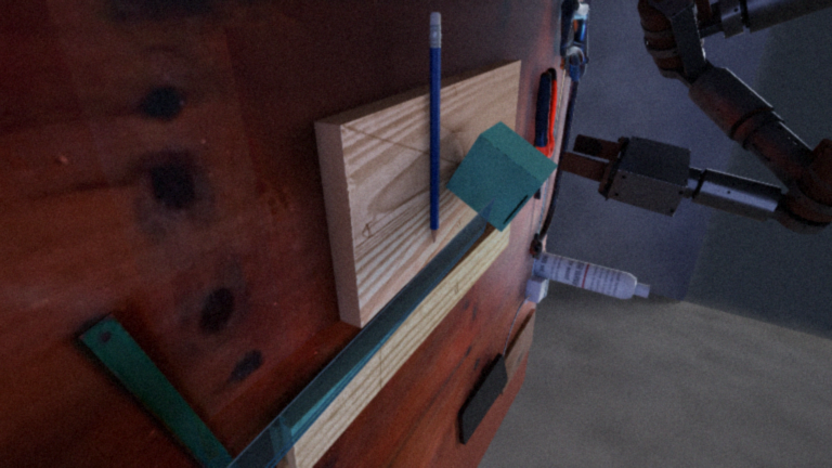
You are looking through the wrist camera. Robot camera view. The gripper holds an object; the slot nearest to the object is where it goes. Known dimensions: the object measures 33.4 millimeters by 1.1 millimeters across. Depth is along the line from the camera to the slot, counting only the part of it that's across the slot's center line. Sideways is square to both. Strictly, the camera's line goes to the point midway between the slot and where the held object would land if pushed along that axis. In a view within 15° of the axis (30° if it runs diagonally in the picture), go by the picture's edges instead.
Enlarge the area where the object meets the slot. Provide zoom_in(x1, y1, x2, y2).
zoom_in(420, 160, 560, 300)
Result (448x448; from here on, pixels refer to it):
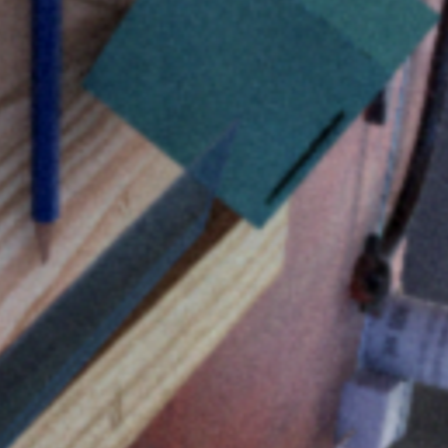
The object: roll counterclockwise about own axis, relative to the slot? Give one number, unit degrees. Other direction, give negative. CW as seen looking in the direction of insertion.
+17
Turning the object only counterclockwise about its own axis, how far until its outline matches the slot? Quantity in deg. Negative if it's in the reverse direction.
-17
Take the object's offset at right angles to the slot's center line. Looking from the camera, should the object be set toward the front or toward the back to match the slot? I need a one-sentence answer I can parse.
It should be set toward the front.
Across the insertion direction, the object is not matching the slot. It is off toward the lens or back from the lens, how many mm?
Back from the lens, 8.1 mm.
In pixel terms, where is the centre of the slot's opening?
[303, 159]
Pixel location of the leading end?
[219, 175]
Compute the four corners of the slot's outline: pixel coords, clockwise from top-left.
[340, 108], [346, 113], [268, 206], [262, 202]
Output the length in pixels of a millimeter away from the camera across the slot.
3.6
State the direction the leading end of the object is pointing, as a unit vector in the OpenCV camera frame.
[0.50, -0.43, 0.75]
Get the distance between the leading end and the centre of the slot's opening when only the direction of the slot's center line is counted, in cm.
1.79
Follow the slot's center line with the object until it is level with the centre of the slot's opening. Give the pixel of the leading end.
[246, 147]
